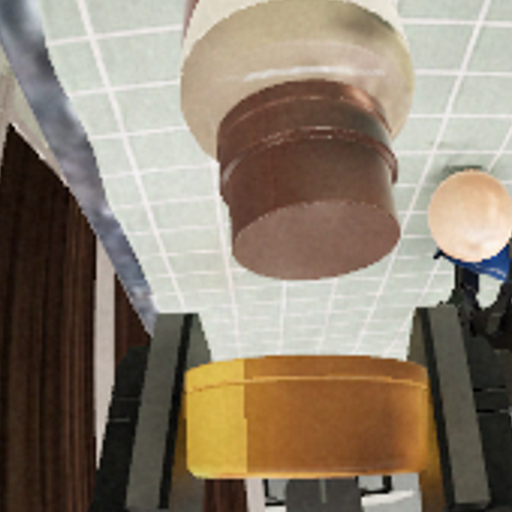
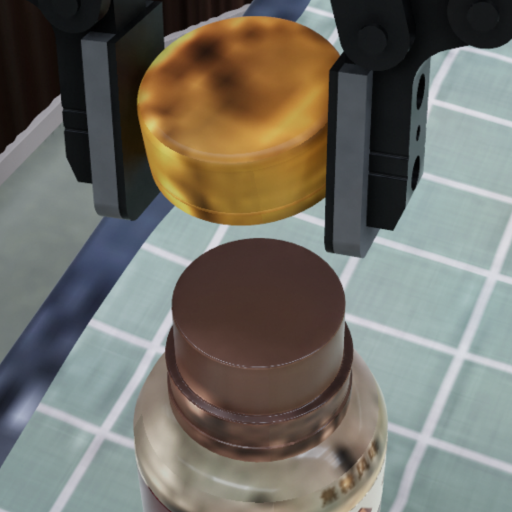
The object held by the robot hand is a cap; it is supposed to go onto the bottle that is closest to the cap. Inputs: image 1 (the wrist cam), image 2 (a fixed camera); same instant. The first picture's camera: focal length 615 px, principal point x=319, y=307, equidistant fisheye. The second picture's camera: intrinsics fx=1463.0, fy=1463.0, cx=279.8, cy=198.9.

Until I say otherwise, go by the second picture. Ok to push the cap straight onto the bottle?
Not yet. Tilt the cap's rear end 7 degrees to the right and 4 degrees away from the viewer, pivoting on its leading end. Move the cap 0.0011 m to the right and 0.0127 m toward the viewer. Then push it straight on.
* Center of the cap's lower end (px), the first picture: x=306, y=376
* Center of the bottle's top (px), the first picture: x=317, y=247
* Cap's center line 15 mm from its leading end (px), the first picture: x=308, y=466
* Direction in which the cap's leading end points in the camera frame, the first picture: [-0.02, -0.96, 0.26]
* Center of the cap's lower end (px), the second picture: x=252, y=146
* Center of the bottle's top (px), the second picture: x=258, y=299
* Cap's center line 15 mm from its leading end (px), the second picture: x=242, y=90
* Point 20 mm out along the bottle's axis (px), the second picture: x=258, y=229
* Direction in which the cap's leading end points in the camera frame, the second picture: [0.11, 0.65, 0.75]
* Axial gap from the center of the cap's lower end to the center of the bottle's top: 0.0295 m
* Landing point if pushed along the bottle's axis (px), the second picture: x=253, y=252
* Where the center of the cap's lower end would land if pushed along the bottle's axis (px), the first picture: x=288, y=221
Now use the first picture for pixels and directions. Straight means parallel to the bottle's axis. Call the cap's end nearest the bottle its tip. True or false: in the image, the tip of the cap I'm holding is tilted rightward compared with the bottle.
True
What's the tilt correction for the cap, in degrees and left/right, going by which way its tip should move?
6° left
